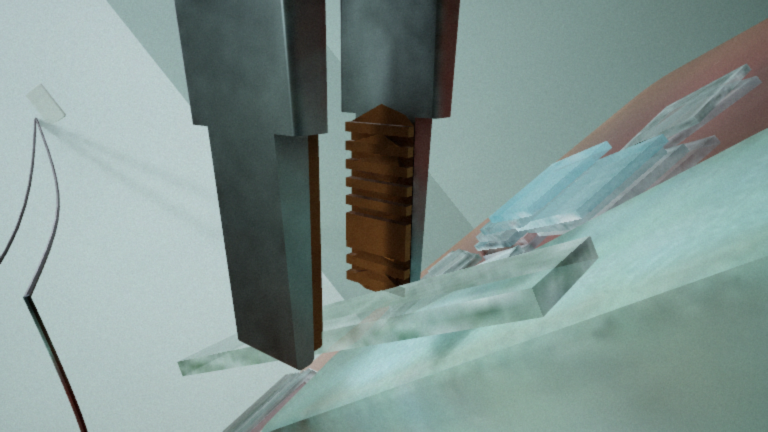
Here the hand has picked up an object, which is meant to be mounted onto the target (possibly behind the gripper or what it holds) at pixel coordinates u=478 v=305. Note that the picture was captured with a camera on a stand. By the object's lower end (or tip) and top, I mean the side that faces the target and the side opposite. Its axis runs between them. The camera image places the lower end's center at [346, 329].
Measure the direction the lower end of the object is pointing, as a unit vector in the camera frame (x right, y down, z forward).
[0.36, 0.93, -0.01]
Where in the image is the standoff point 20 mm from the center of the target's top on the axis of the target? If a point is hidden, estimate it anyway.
[423, 237]
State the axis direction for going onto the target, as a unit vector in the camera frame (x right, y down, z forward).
[0.62, 0.78, -0.01]
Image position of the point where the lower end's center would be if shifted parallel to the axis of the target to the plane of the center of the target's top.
[395, 391]
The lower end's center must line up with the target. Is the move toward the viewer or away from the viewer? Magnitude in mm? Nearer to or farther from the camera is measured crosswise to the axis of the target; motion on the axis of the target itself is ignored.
away, 10 mm
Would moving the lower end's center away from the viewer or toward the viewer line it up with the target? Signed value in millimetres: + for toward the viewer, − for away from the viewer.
-10
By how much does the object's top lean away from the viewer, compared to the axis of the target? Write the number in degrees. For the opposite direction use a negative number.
-1.4
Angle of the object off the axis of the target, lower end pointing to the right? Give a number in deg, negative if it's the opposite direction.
-17.5
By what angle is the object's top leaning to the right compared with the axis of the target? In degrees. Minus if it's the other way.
17.5
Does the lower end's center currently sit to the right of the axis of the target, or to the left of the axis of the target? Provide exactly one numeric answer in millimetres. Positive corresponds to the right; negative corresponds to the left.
-25
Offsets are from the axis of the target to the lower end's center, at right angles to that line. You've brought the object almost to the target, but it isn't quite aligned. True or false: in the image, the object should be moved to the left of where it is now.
False
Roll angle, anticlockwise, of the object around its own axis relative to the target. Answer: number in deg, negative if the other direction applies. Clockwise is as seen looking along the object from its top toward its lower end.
5.6
